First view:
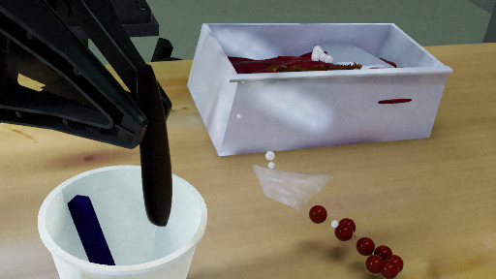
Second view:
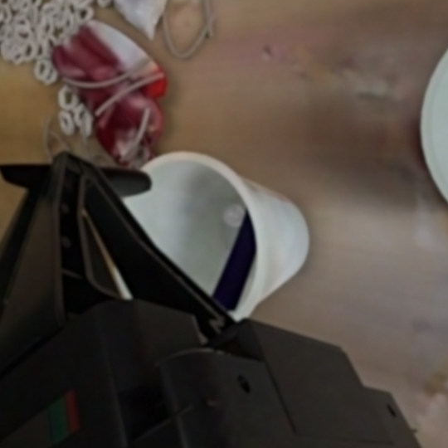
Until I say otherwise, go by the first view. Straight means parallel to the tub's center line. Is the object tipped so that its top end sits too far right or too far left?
left

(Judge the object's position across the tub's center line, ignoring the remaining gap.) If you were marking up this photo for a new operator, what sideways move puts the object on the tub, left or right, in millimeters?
Left, 15.3 mm

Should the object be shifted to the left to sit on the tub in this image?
Yes

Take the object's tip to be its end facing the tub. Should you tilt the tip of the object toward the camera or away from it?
toward

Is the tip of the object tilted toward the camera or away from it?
away

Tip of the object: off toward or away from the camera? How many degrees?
Away, 2.3°

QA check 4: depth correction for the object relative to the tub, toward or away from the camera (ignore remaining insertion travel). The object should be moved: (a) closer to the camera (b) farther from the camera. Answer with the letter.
b
